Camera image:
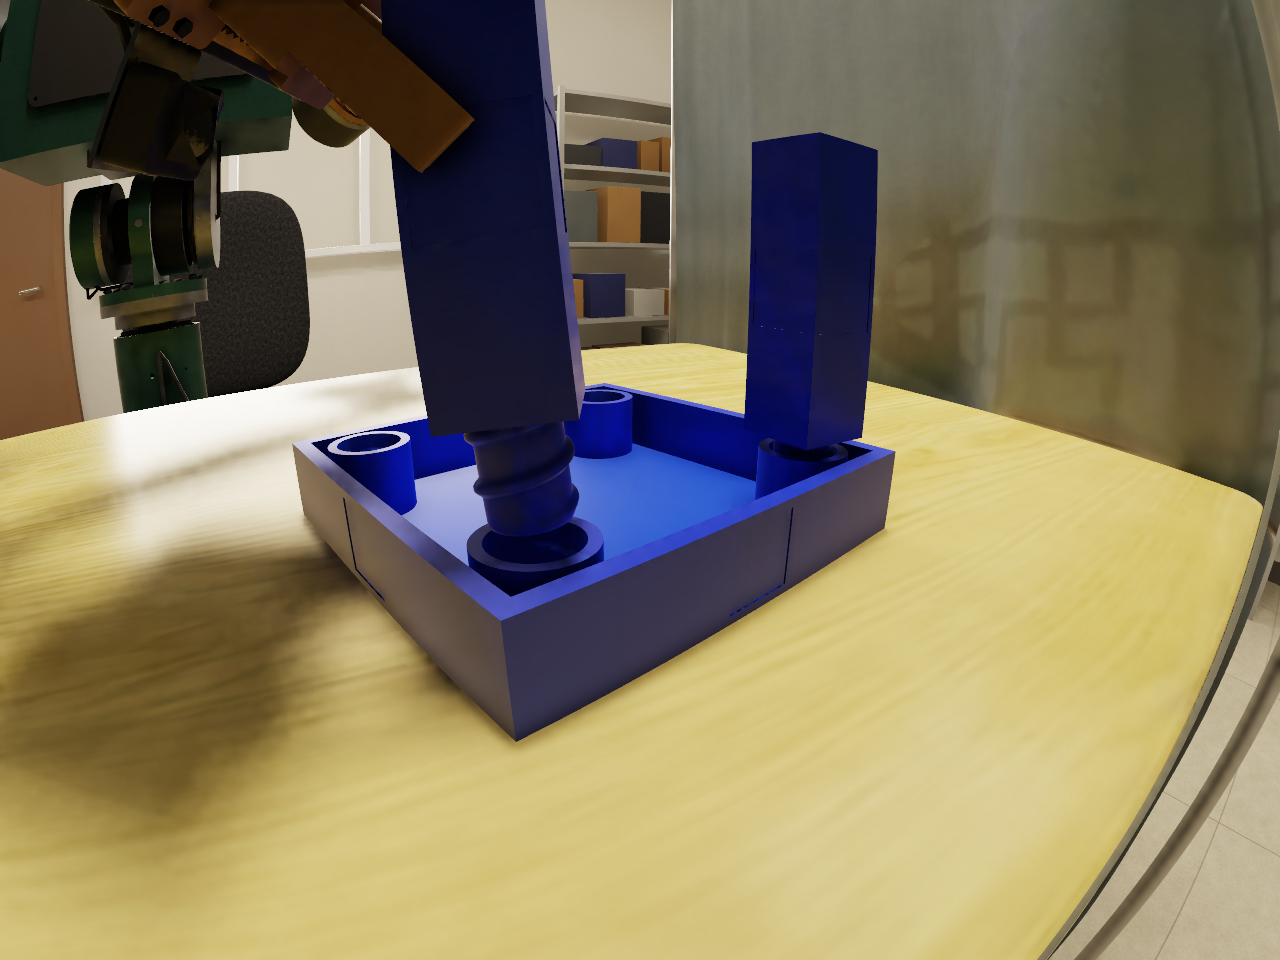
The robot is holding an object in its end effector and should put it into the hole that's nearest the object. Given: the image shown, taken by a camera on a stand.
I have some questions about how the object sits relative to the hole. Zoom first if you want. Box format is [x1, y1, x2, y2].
[270, 120, 860, 710]
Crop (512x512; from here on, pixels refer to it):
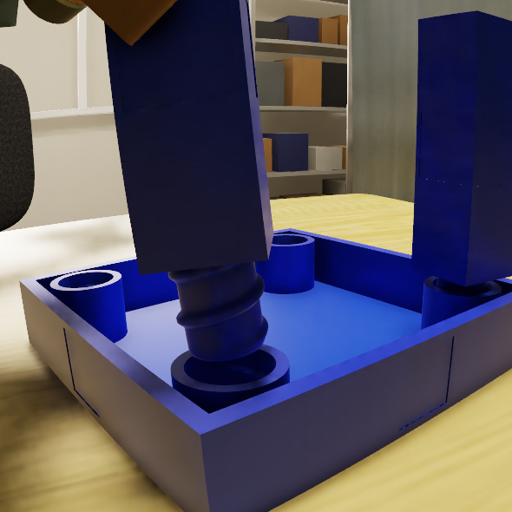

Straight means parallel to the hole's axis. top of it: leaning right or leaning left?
left

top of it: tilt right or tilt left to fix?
right
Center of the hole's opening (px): (229, 364)
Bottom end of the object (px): (227, 345)
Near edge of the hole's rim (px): (231, 385)
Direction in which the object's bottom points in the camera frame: [0.10, 0.94, 0.34]
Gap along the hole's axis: 5 mm
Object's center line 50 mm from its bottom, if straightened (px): (220, 149)
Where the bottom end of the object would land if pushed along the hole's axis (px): (228, 364)
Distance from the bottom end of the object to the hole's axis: 0 mm
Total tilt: 6.0°
